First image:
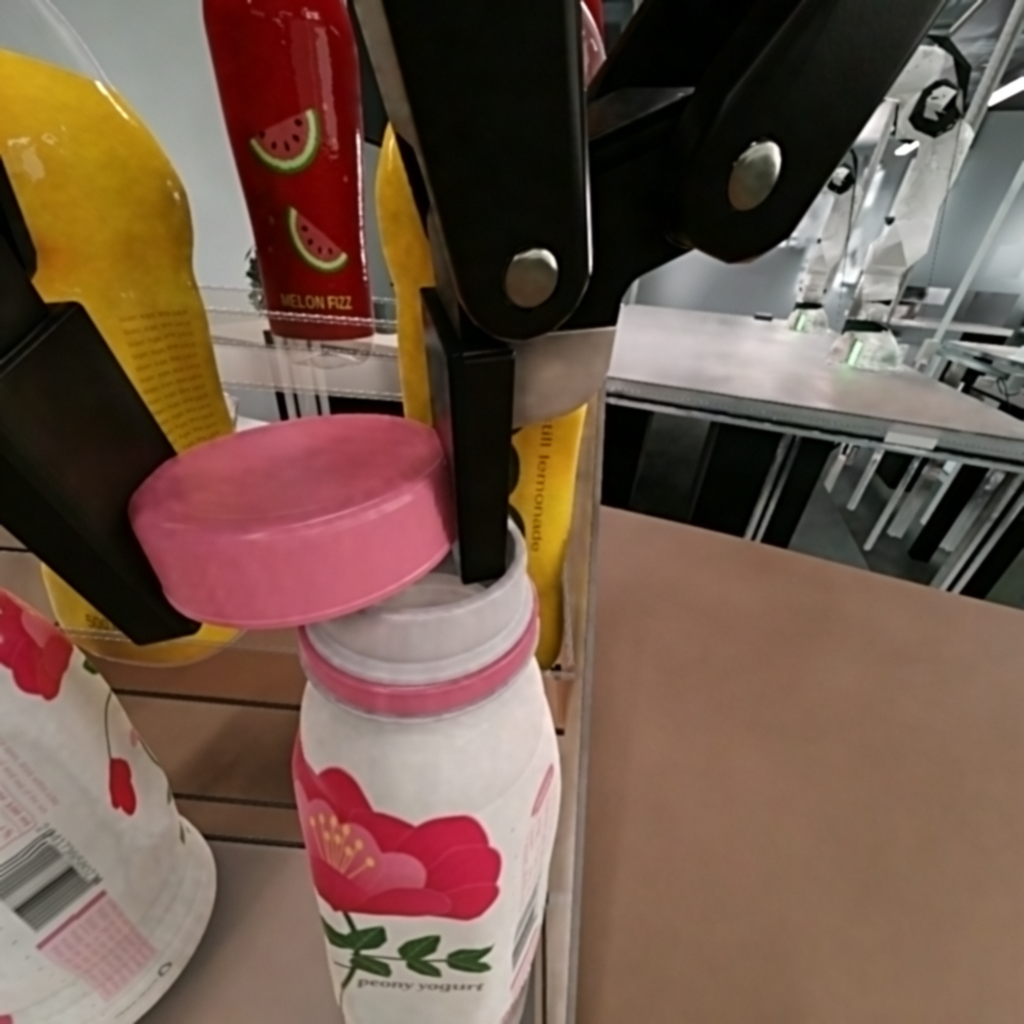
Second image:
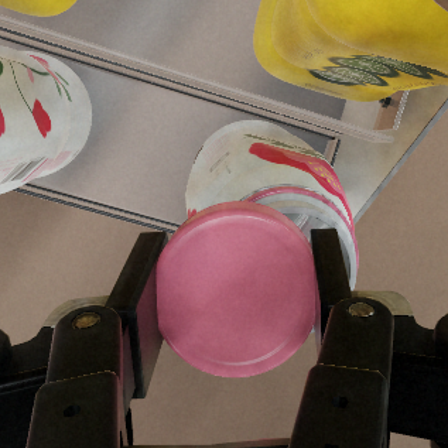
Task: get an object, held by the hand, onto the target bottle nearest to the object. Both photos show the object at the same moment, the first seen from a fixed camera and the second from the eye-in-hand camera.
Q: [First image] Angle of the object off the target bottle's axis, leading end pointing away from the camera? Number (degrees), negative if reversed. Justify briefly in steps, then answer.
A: Leading end at (325, 531)
10 mm back along its center line: (307, 470)
If it were straight, that would be at (314, 470)
The difference has a component of 0.9 px farther from the camera
At about 3.06 px/mm, that's 0.9 / 3.06 = 0.3 mm
Its tail end leans asin(0.3 / 10) = 2° that way, so its leading end points closer to the camera
Answer: -2
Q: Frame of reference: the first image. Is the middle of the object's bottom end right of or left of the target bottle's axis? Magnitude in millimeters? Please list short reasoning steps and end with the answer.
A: Leading end at (325, 531), target bottle at (421, 542)
Gap along the axis ≈ 3.8 mm
Pushed straight on, it lands at (328, 552)
Its miss has a component of 92.7 px left
Scale that way ≈ 6.64 px/mm
Offset = 92.7 / 6.64 = 14.0 mm
Answer: left, 14.0 mm
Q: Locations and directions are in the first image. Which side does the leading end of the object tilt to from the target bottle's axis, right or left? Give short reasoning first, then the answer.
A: Leading end at (325, 531)
10 mm back along its center line: (307, 470)
If it were straight, that would be at (314, 470)
The difference has a component of 7.2 px left
At about 7.89 px/mm, that's 7.2 / 7.89 = 0.9 mm
Its tail end leans asin(0.9 / 10) = 5° that way, so its leading end points right
Answer: right
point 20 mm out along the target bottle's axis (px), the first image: (415, 423)
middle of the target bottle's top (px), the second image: (292, 272)
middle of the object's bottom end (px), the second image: (238, 281)
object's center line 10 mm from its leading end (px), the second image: (236, 292)
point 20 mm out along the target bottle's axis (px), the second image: (302, 296)
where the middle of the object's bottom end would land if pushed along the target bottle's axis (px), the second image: (238, 276)
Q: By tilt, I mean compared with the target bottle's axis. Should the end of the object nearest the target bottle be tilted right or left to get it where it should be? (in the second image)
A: left
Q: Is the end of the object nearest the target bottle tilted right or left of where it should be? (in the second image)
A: right
